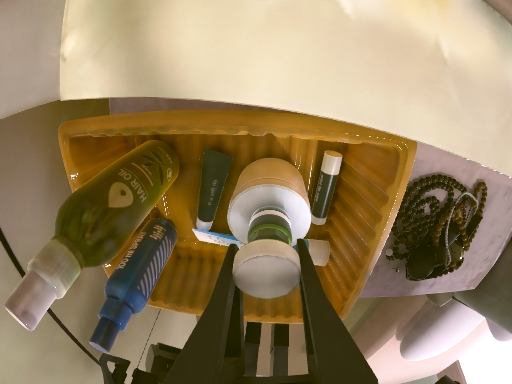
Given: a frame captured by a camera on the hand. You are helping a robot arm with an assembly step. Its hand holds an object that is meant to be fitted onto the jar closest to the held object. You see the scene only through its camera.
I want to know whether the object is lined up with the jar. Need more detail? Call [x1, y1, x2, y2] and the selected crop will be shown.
[190, 160, 360, 330]
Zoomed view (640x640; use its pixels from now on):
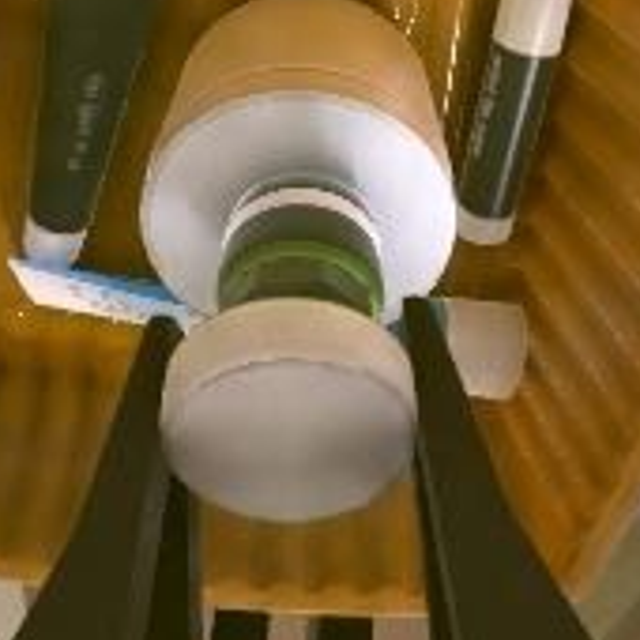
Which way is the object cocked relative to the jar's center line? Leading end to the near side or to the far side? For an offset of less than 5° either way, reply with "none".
none
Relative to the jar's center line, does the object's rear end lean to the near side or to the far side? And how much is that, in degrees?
Near side, 2°
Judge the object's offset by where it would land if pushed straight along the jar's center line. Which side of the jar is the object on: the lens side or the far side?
the lens side
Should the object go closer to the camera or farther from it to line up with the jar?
Farther
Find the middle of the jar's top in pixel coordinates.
[298, 341]
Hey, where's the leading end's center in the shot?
[289, 392]
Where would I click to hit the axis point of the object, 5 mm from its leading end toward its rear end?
[289, 420]
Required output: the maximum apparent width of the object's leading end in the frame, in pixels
248 px
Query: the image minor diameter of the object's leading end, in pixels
181 px
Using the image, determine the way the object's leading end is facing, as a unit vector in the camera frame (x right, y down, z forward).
[0.04, -0.43, 0.90]
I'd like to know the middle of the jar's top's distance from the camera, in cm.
14.5 cm
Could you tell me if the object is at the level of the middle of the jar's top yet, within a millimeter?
No
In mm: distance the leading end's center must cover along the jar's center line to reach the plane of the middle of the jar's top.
28 mm
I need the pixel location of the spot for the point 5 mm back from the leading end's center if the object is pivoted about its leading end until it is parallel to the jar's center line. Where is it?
[287, 421]
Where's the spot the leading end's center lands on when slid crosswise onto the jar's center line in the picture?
[289, 473]
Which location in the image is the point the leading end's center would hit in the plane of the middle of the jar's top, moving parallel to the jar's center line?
[298, 261]
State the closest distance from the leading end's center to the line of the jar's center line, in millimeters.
17 mm
